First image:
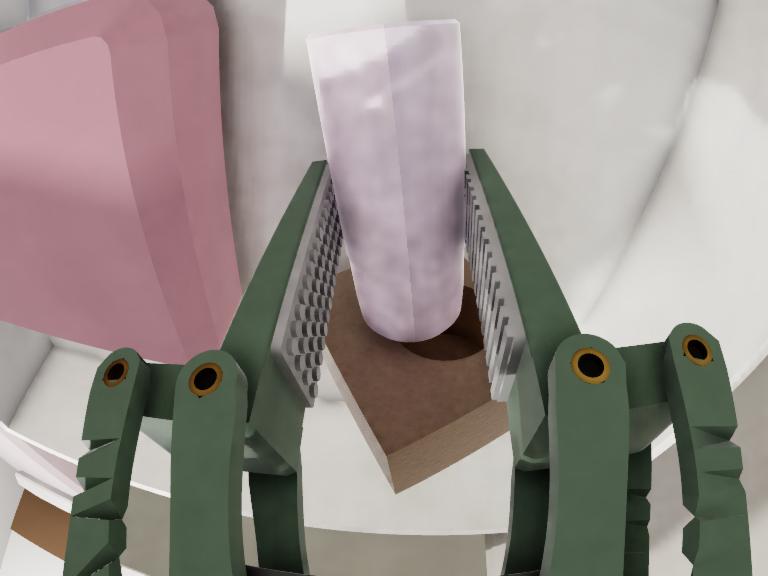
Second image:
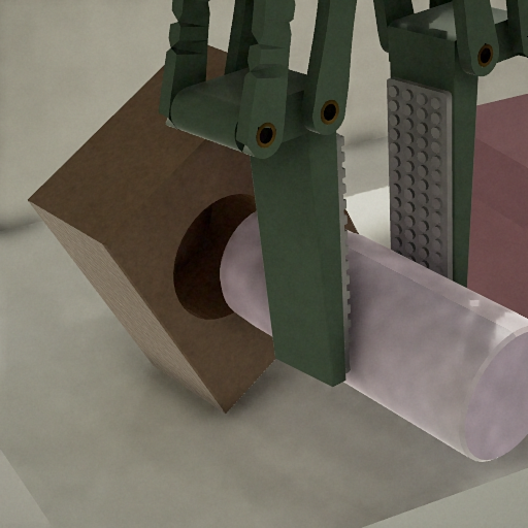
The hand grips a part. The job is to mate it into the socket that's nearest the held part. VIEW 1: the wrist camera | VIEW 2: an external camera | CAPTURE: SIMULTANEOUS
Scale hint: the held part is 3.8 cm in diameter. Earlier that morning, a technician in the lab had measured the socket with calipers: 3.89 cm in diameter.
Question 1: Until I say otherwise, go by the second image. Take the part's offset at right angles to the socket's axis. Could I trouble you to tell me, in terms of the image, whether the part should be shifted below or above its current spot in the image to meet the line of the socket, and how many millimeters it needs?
Below, 5.0 mm
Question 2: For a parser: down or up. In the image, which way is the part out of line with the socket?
up
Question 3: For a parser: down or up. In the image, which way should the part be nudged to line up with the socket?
down
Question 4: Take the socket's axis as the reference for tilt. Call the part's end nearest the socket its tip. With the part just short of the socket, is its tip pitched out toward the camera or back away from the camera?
Out toward the camera
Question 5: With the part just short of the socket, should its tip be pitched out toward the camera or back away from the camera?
Back away from the camera
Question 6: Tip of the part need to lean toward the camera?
No
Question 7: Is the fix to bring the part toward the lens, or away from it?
Toward the lens, 11.2 mm.
